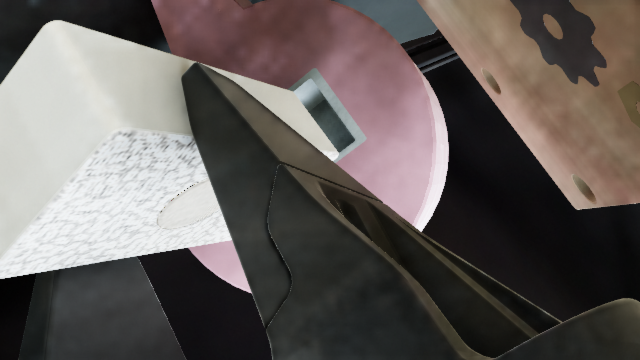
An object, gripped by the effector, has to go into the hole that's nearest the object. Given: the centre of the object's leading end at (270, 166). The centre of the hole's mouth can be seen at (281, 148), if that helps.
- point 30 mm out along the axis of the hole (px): (229, 142)
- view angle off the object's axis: 32 deg
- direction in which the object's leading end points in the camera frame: [0.45, 0.00, 0.90]
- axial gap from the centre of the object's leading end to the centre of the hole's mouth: 0.009 m
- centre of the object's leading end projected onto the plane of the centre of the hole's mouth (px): (283, 167)
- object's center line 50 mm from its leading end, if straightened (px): (150, 162)

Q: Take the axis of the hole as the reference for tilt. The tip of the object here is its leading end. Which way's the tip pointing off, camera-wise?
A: Toward the camera.

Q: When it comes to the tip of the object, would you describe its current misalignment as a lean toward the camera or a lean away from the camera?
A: Toward

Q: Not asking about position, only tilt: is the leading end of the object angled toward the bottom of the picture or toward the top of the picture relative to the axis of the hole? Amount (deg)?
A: 0 deg

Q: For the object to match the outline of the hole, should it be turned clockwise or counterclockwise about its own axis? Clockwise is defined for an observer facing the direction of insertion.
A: clockwise

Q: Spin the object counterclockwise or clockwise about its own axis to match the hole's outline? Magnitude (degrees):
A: clockwise, 3 deg

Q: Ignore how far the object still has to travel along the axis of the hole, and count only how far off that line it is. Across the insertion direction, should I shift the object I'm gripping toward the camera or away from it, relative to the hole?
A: I should shift it away from the camera.

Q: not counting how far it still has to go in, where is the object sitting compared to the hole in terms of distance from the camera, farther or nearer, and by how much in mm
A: nearer, 1 mm
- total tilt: 7 deg
